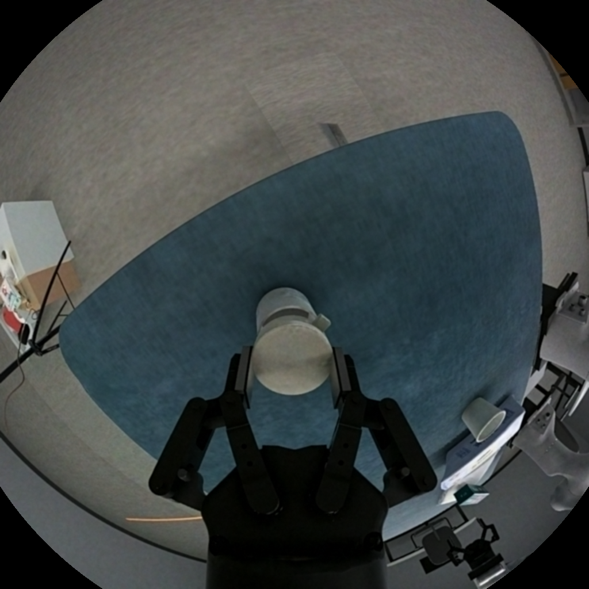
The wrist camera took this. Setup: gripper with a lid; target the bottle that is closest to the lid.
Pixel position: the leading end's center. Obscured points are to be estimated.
(291, 349)
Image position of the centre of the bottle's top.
(290, 336)
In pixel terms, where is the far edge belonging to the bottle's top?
(297, 362)
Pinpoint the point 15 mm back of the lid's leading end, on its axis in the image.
(292, 359)
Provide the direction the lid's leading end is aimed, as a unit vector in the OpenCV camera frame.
[-0.03, -0.25, 0.97]
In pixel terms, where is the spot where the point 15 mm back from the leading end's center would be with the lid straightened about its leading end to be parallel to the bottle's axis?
(294, 360)
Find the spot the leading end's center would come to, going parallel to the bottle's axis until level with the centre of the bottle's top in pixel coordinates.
(290, 345)
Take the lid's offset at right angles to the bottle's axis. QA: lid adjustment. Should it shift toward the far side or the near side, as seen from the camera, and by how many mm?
Near side, 7.3 mm
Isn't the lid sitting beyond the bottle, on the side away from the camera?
Yes
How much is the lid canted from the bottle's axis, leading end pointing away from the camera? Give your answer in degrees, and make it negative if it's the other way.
5
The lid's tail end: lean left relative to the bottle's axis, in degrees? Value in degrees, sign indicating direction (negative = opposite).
6
